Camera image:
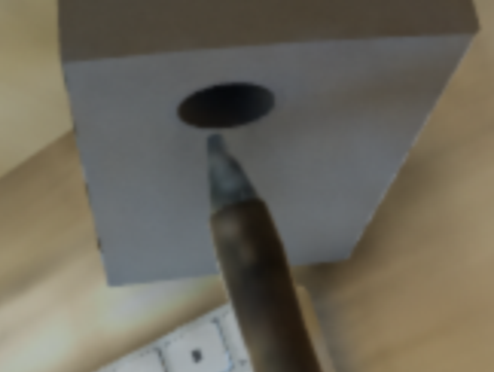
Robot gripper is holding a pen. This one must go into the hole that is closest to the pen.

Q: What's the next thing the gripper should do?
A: Tilt the pen's rear end 9° left, pivoting on its leading end. Shift the pen 2.6 mm right and 5.4 mm to the near side. Then push it straight in.
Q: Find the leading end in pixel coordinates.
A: (213, 136)
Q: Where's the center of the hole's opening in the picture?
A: (226, 106)
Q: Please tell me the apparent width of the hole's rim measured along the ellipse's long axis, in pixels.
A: 100
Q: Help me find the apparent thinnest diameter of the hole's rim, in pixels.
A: 44
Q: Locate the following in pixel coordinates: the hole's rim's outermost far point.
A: (229, 128)
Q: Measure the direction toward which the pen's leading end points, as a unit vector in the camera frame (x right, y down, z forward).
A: [-0.33, -0.93, 0.19]
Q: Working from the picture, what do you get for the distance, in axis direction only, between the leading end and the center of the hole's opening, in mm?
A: 2.1
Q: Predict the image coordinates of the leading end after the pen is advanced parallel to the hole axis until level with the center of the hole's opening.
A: (212, 124)
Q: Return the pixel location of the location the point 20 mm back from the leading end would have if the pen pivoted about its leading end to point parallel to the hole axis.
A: (230, 257)
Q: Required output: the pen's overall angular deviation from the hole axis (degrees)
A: 9
